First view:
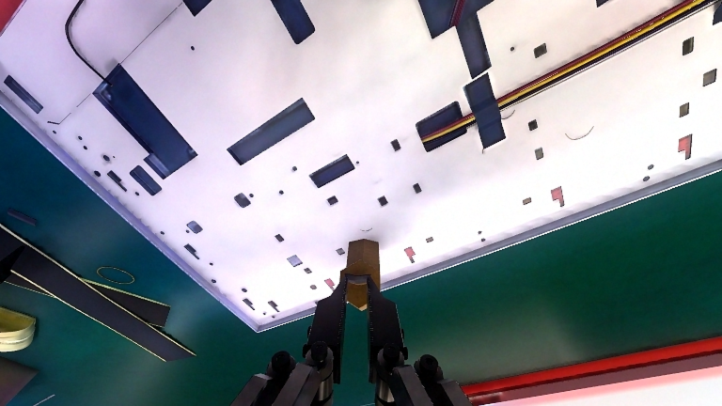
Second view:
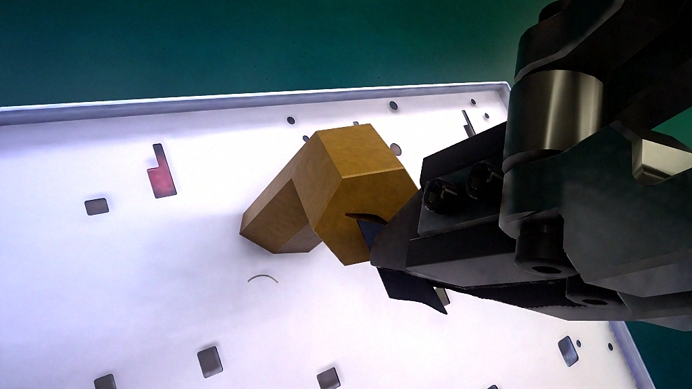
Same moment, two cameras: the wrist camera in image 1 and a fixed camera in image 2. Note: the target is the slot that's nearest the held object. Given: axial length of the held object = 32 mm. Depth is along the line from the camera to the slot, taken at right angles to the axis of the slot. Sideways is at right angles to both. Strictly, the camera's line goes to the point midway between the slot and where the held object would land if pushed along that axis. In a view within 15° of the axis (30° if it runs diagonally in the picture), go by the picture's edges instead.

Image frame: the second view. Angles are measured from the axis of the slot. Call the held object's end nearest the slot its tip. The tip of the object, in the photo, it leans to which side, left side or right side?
right
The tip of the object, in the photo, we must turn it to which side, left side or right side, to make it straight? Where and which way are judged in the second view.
left
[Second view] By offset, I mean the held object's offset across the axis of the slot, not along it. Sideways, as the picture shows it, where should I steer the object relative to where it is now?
Further left
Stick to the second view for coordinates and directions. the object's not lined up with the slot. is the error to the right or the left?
to the right
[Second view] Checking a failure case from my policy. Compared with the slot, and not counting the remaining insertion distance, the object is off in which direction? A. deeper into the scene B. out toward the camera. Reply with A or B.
A
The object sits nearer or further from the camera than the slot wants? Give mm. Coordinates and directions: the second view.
Further, 1.1 mm.
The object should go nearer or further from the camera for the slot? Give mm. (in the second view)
Nearer, 1.1 mm.
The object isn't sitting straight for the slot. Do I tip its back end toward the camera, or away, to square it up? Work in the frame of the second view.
Away
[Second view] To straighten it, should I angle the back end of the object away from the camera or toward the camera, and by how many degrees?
Away from the camera, 5 degrees
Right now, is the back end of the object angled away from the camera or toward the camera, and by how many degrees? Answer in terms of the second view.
Toward the camera, 5 degrees
